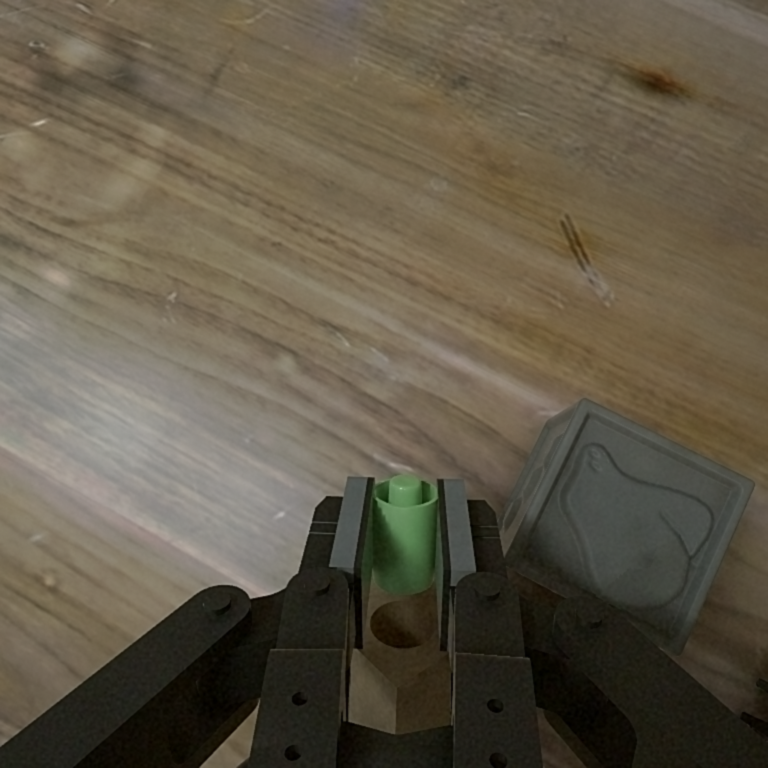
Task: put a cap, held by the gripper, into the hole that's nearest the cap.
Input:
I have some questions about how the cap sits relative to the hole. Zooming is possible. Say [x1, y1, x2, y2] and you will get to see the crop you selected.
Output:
[320, 450, 580, 710]
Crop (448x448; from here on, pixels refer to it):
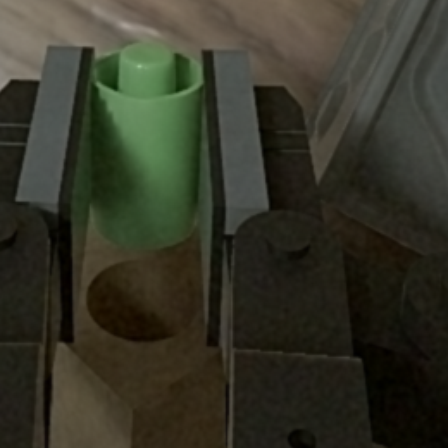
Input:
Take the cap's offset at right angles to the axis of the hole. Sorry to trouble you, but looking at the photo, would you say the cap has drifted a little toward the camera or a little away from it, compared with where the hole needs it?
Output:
toward
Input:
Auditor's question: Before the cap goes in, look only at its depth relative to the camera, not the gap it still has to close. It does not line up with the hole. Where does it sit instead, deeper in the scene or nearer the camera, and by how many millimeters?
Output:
Nearer the camera, 2 mm
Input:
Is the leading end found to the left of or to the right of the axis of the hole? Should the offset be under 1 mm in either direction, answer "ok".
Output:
ok
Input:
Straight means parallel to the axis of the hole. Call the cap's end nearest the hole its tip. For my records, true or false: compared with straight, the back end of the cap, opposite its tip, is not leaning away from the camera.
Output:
False
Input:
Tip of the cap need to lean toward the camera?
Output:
No
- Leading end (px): (143, 219)
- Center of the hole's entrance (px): (142, 299)
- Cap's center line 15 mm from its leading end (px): (145, 128)
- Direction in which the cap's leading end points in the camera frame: [-0.01, 0.96, 0.29]
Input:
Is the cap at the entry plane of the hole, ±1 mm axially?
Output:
No
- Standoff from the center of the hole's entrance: 17 mm
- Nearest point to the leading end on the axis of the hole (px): (145, 212)
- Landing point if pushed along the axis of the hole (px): (140, 306)
